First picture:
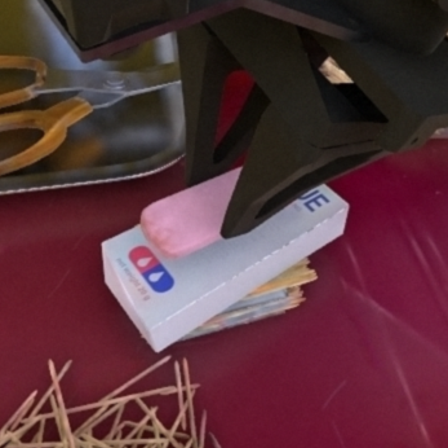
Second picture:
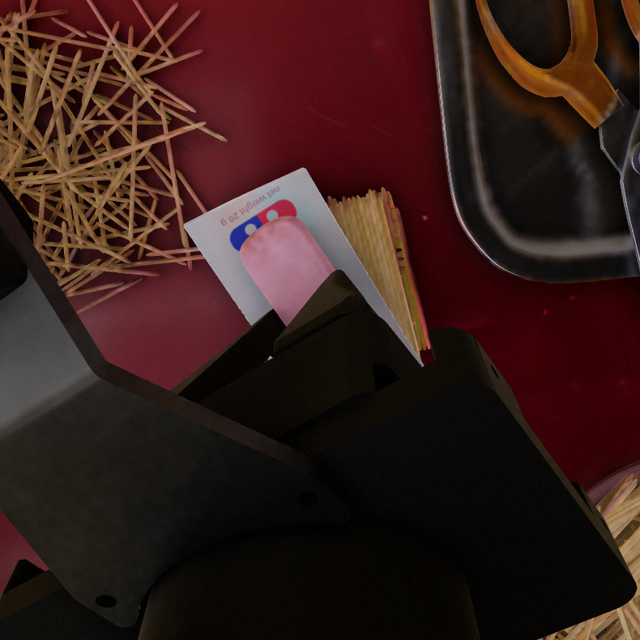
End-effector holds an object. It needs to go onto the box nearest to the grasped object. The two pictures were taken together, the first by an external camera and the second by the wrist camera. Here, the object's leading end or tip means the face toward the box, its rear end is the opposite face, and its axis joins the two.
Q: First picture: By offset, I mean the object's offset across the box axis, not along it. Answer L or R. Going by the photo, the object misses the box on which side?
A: L
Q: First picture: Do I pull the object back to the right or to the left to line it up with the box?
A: right
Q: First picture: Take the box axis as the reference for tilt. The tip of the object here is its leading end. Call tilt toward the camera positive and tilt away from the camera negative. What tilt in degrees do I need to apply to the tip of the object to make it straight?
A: +7°
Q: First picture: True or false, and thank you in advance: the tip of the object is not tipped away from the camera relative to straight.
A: False
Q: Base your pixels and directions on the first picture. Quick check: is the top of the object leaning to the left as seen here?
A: No.
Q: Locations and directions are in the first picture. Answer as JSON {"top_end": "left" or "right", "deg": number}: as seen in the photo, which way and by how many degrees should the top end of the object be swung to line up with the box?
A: {"top_end": "left", "deg": 14}
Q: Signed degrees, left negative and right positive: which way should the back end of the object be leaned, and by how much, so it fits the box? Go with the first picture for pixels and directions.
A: -14°
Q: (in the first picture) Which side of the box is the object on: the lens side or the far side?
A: the far side
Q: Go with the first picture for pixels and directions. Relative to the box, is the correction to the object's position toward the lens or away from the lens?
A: Toward the lens
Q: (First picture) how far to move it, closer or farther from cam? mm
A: closer, 0.6 mm
